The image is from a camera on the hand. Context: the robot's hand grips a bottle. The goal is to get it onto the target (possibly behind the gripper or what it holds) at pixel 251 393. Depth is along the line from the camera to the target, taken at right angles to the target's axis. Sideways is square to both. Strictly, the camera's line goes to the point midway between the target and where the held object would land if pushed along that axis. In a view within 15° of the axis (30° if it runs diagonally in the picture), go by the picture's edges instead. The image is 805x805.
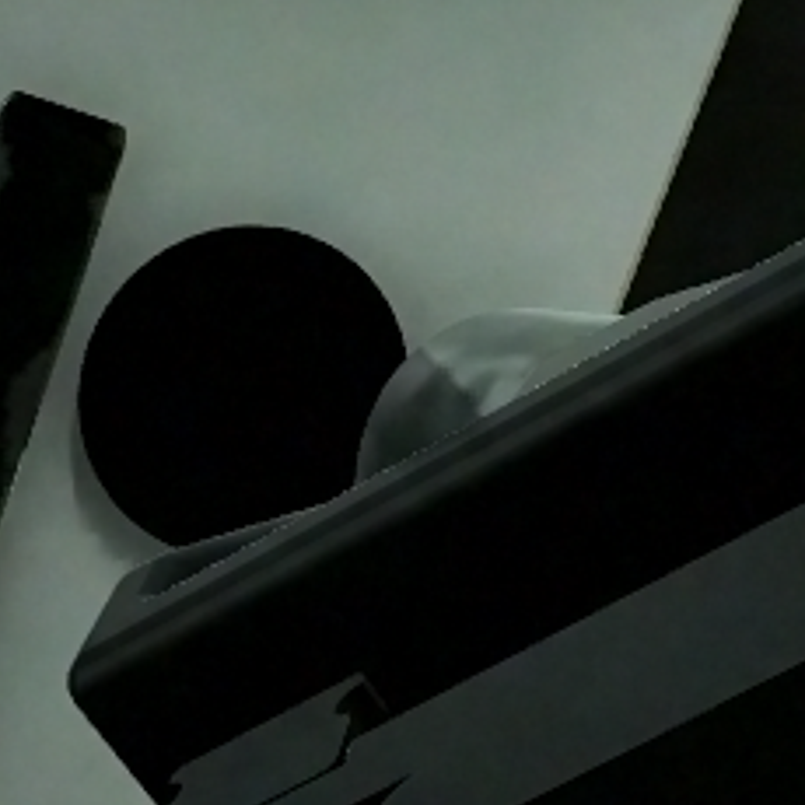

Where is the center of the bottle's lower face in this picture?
(519, 479)

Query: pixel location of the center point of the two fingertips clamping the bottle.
(717, 505)

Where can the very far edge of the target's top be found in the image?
(392, 459)

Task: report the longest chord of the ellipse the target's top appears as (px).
343 px

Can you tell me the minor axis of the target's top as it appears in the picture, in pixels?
318 px

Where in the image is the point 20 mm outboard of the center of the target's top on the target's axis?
(321, 428)

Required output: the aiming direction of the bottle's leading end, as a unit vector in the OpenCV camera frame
[-0.48, -0.03, 0.88]

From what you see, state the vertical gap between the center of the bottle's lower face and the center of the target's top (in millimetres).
21 mm

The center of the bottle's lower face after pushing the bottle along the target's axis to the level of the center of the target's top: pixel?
(434, 441)

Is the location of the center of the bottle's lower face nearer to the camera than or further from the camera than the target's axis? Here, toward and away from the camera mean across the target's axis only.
further

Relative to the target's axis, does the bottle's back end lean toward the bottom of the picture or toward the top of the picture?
up

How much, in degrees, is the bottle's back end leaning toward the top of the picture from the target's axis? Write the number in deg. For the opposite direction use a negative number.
4

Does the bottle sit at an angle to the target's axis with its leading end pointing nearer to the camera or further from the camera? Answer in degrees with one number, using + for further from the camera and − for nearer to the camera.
3

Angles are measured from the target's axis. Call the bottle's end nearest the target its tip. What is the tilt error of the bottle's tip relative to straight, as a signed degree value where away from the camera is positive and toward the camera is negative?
+3°
